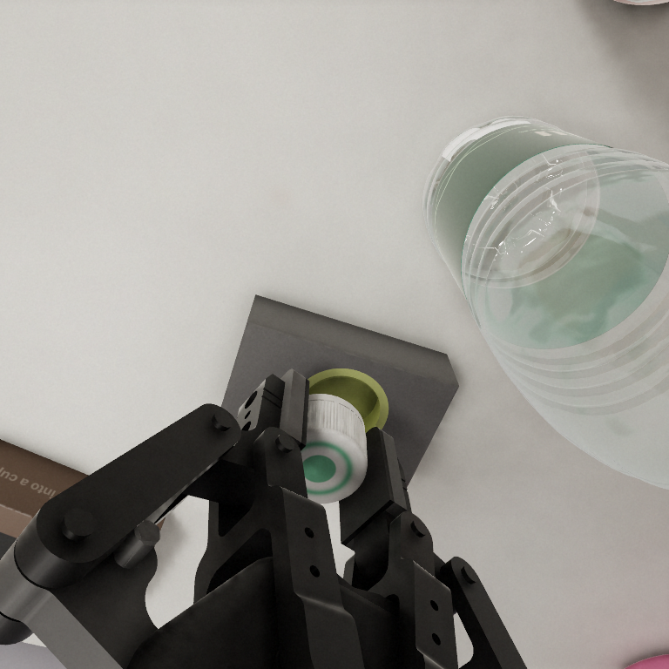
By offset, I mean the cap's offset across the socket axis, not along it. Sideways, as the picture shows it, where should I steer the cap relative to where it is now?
Further right

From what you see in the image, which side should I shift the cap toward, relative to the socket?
The right

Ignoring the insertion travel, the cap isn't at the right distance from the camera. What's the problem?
It's too close to the camera.

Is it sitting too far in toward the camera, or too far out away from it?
Too far in toward the camera

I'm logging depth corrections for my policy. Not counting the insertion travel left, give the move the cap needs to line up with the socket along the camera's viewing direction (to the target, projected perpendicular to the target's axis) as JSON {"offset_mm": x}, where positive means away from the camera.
{"offset_mm": 15.5}
